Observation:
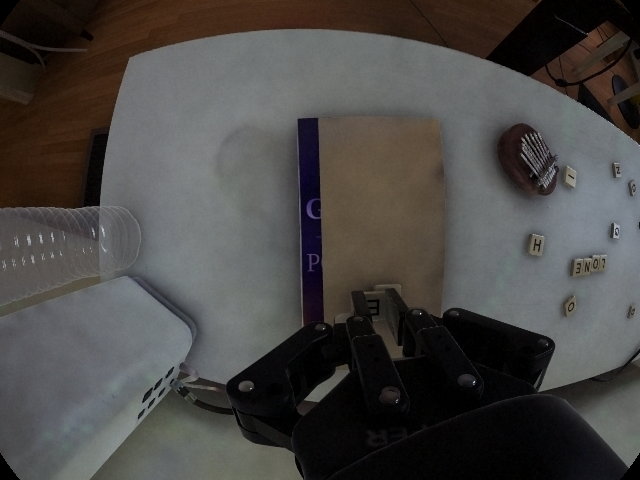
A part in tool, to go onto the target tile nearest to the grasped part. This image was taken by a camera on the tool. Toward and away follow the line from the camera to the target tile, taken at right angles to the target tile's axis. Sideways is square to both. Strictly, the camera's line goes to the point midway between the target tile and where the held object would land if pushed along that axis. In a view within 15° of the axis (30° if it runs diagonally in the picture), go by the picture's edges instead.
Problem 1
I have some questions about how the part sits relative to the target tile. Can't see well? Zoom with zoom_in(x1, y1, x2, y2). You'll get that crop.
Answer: zoom_in(330, 250, 430, 350)
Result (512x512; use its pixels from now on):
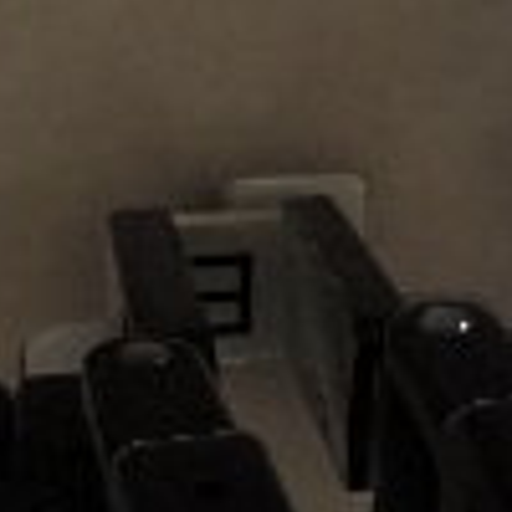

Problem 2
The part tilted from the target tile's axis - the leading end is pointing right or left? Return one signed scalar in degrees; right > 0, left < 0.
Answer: -3

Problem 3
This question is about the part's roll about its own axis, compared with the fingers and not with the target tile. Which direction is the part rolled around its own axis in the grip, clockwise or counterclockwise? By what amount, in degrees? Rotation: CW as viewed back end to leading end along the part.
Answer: 2° clockwise
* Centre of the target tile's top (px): (295, 250)
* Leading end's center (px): (214, 282)
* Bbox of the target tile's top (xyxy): [224, 179, 366, 319]
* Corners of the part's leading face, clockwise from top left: (140, 215), (287, 207), (284, 345), (141, 355)
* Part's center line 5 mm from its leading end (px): (221, 295)
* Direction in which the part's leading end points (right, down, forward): [0.01, -0.08, 1.00]
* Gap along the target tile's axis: 9.4 mm
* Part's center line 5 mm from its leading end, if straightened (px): (219, 295)
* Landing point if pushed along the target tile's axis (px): (206, 259)
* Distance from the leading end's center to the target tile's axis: 12.4 mm
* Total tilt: 3°
